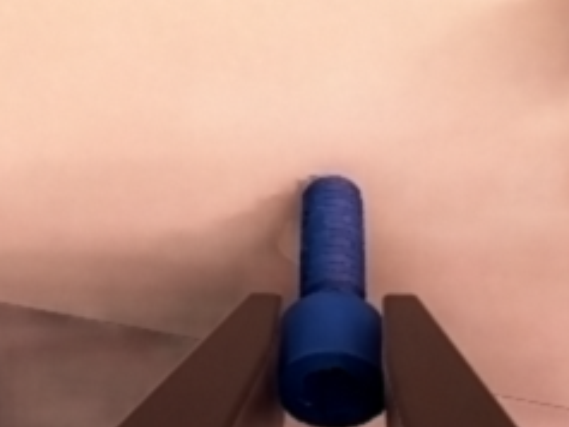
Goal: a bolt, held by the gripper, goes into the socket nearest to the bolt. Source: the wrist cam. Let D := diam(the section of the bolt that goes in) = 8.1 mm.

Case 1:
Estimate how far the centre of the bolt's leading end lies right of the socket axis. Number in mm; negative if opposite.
2.6
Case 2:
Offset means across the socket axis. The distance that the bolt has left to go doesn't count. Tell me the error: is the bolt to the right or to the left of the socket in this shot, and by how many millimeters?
To the right, 2.6 millimeters
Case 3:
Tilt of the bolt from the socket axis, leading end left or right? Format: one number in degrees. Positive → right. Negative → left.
-1
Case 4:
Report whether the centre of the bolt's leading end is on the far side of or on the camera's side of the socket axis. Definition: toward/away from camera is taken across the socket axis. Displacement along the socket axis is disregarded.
camera's side
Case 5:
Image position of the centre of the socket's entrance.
(311, 240)
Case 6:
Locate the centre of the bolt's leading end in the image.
(332, 199)
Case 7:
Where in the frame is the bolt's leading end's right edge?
(363, 200)
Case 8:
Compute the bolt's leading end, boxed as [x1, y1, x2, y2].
[301, 175, 363, 222]
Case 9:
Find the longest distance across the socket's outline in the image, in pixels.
65 px
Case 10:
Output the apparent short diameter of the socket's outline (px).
49 px
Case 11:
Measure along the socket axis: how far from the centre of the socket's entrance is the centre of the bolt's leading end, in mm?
1.3 mm
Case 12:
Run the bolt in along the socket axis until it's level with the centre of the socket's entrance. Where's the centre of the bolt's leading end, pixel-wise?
(332, 191)
